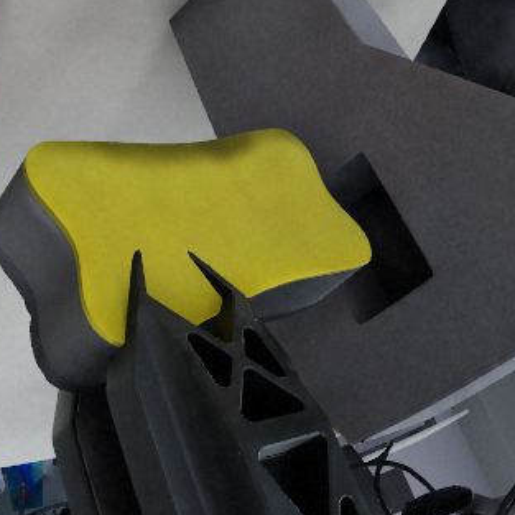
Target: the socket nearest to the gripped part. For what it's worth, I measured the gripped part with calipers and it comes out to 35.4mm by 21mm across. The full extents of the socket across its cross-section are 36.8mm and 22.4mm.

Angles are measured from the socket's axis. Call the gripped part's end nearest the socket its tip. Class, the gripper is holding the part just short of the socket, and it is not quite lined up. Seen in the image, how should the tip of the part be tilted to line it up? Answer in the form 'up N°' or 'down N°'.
down 15°

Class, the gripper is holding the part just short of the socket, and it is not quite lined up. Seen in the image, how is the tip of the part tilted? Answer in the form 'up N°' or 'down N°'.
up 15°

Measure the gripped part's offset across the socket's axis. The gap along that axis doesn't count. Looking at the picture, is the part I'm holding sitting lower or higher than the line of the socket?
higher

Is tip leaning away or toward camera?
away

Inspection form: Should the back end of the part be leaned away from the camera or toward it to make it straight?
The back end should be leaned 2° away from the camera.

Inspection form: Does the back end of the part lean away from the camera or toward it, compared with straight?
The back end leans 2° toward the camera.

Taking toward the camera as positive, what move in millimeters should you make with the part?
4.2 mm

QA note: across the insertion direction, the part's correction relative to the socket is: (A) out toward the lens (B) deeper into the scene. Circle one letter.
A
